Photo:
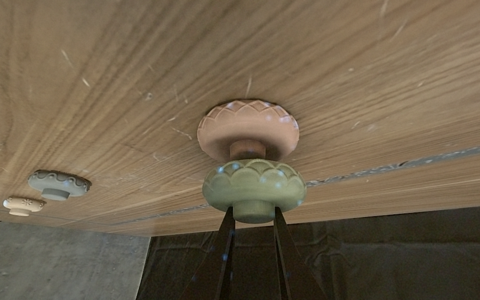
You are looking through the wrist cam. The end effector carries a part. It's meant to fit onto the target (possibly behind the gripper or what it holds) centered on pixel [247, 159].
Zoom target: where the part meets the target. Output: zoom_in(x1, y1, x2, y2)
zoom_in(170, 140, 310, 280)
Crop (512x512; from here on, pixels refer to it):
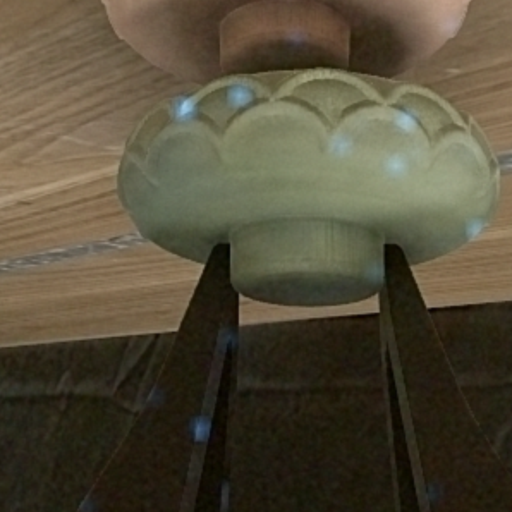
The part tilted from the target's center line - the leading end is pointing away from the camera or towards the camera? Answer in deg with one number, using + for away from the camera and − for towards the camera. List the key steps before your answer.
If it were straight, the part would be seen about 69° from end-on
It's seen about 66° from end-on
Its tail end leans 69 - 66 = 3° towards the camera, so its leading end points away from the camera
Final answer: 3
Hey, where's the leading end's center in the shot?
(305, 146)
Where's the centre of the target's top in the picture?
(284, 71)
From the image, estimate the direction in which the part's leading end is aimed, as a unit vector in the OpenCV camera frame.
[0.03, -0.84, 0.55]
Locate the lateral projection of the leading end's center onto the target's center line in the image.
(284, 147)
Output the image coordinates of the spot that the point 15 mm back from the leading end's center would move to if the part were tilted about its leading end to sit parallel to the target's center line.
(306, 226)
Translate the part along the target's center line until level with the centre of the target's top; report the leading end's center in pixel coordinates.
(304, 69)
